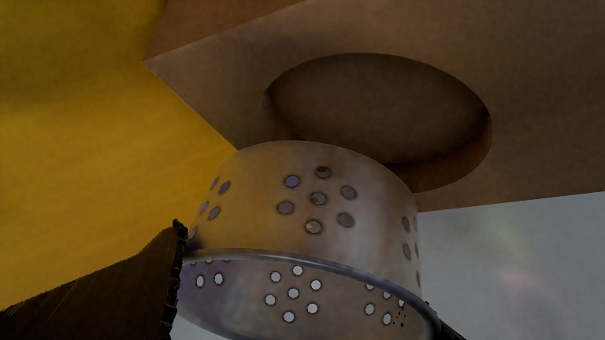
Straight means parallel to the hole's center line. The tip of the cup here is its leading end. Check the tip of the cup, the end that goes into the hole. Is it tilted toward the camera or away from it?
Away from it
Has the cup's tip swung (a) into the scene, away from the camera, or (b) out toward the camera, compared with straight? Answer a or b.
a
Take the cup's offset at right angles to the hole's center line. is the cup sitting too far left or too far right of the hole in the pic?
too far left
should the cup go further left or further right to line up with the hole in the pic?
further right
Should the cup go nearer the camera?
Yes
